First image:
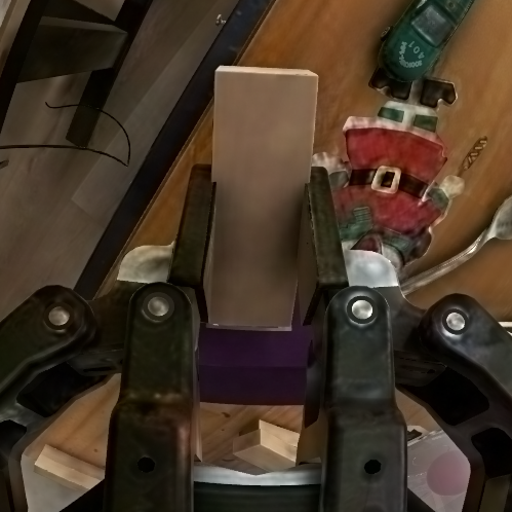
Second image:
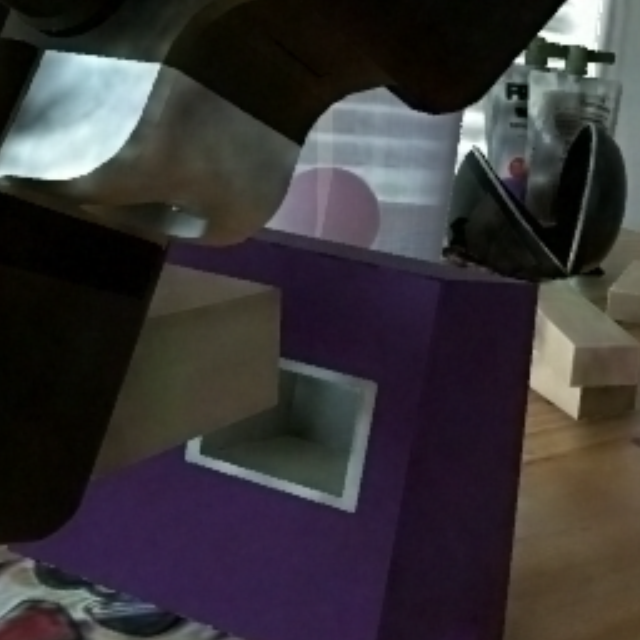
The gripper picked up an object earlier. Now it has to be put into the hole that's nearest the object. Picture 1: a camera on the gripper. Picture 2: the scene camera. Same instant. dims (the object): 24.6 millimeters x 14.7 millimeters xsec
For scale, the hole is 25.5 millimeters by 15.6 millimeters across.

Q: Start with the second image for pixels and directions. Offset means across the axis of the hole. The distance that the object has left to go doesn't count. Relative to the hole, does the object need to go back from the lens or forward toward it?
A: Back from the lens, 5 mm.
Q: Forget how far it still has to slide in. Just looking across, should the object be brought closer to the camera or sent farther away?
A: farther away
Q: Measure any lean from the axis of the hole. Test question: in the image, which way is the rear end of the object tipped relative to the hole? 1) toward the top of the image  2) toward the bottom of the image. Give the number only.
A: 2
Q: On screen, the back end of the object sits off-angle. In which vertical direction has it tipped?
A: Down
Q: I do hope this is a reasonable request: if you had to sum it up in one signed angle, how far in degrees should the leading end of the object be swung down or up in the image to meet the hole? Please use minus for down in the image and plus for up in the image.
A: -10°
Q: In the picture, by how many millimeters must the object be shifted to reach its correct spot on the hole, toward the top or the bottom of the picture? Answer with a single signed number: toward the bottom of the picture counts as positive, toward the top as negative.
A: +14 mm
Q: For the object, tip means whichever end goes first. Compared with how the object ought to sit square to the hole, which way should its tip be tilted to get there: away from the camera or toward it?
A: Away from the camera
